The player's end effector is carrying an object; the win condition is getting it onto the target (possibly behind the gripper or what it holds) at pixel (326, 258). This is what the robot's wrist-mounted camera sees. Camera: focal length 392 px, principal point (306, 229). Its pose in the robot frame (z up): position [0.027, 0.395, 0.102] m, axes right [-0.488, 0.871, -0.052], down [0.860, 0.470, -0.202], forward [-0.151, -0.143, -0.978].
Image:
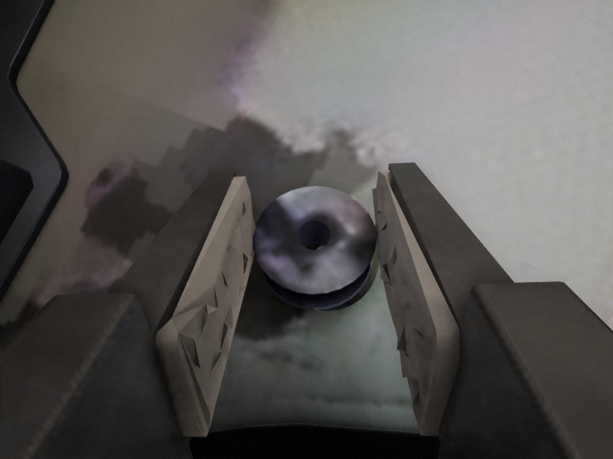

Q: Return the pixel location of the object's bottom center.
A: (315, 257)

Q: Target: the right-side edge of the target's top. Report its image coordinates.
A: (379, 258)

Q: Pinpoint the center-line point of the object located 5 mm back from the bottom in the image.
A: (314, 245)

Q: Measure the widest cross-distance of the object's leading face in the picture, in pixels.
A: 111 px

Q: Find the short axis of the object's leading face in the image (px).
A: 100 px

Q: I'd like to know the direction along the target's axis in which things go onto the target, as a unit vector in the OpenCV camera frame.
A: [0.05, 0.20, 0.98]

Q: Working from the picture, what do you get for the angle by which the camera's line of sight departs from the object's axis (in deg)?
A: 26 degrees

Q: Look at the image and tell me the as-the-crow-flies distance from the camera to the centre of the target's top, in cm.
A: 8.4 cm

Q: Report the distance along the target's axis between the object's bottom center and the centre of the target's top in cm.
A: Hard to tell when looking along the axis: probably 0.00 to 0.80 cm. A look from the side would settle it.

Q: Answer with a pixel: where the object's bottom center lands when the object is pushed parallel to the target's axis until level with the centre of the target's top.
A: (316, 260)

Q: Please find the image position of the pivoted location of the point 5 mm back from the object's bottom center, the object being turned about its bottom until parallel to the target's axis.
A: (315, 253)

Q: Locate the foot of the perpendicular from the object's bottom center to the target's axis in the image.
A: (326, 254)

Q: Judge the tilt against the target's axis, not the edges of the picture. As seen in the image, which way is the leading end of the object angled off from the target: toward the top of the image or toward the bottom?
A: bottom

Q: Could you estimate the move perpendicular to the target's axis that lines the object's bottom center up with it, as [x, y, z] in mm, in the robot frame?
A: [-1.5, 1.6, 0.0]

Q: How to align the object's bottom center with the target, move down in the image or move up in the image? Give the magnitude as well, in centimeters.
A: Up, 0.05 cm

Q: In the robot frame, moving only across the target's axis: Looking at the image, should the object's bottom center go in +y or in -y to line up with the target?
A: +y

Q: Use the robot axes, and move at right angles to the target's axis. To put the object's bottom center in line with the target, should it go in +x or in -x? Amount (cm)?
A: -x, 0.15 cm

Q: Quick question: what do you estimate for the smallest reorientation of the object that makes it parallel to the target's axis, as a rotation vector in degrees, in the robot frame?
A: [-9, 16, 0]

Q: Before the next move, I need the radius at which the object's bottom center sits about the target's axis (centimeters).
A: 0.22 cm
